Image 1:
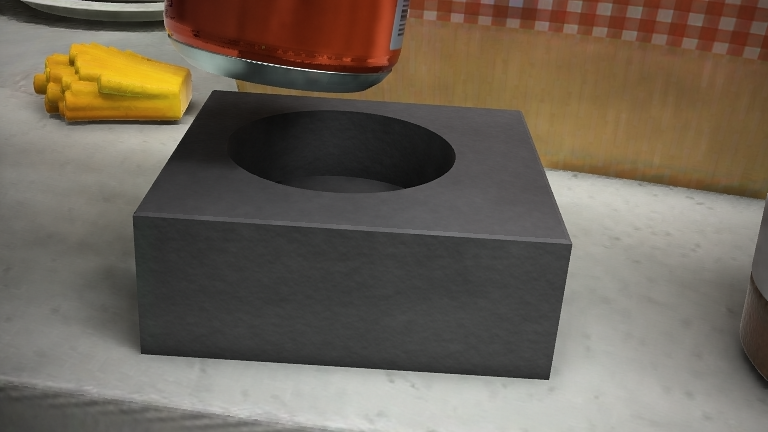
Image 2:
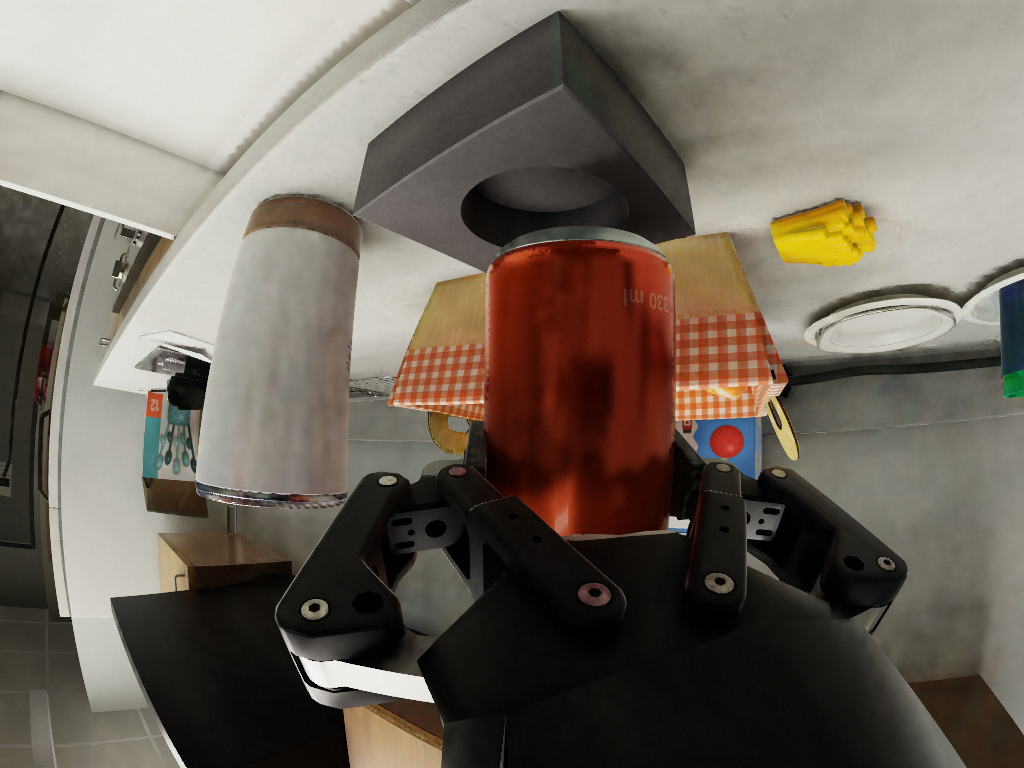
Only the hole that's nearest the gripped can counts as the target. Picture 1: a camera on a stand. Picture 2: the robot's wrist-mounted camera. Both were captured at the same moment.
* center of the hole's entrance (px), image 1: x=341, y=147
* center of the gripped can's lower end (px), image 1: x=279, y=72
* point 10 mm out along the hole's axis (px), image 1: x=343, y=115
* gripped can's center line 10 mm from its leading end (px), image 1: x=283, y=37
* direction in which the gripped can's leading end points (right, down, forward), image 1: [-0.17, 0.94, 0.29]
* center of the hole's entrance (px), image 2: x=544, y=216
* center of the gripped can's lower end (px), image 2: x=579, y=249
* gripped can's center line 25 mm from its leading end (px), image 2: x=580, y=318
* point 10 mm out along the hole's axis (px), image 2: x=544, y=237
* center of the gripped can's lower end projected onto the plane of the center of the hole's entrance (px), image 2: x=578, y=198
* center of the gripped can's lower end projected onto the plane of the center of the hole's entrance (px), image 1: x=278, y=147
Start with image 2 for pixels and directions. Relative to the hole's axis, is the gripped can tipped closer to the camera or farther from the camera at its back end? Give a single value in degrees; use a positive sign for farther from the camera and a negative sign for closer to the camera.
10
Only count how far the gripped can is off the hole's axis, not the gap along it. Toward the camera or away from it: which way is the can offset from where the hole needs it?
Toward
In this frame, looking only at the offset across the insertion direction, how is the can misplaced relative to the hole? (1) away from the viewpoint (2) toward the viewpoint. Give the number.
2
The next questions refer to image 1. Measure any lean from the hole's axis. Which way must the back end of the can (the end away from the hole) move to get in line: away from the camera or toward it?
Toward it
